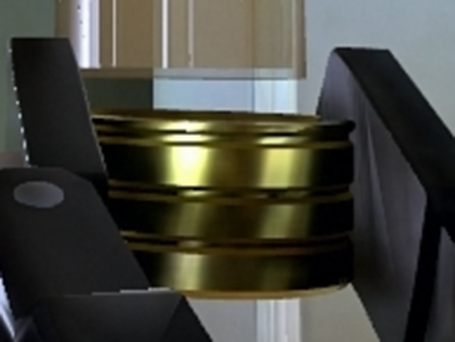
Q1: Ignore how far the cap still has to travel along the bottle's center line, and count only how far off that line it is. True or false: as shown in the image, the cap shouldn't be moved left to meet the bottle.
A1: False

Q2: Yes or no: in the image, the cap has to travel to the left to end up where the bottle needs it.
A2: Yes
